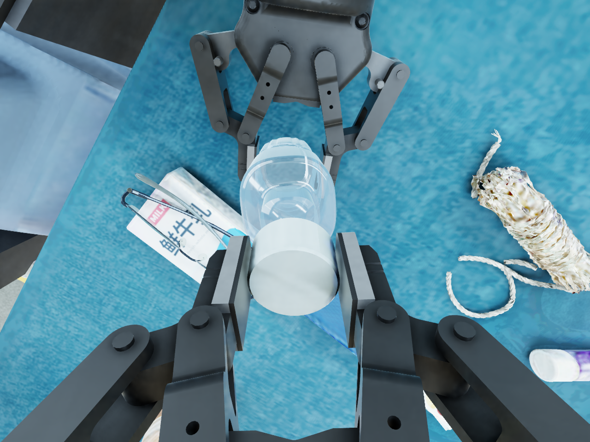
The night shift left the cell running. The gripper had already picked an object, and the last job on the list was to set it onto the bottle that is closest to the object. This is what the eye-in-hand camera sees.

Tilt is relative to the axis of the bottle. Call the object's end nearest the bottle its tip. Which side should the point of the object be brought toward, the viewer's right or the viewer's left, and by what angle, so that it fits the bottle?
The viewer's left, 3°

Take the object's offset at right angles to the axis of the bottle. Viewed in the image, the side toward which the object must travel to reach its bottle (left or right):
Left

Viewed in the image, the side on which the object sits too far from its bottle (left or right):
Right

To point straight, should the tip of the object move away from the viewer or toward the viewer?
away

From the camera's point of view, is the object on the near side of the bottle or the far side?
The far side.

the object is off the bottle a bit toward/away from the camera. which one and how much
away, 8 mm

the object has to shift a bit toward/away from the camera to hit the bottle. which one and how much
toward, 8 mm
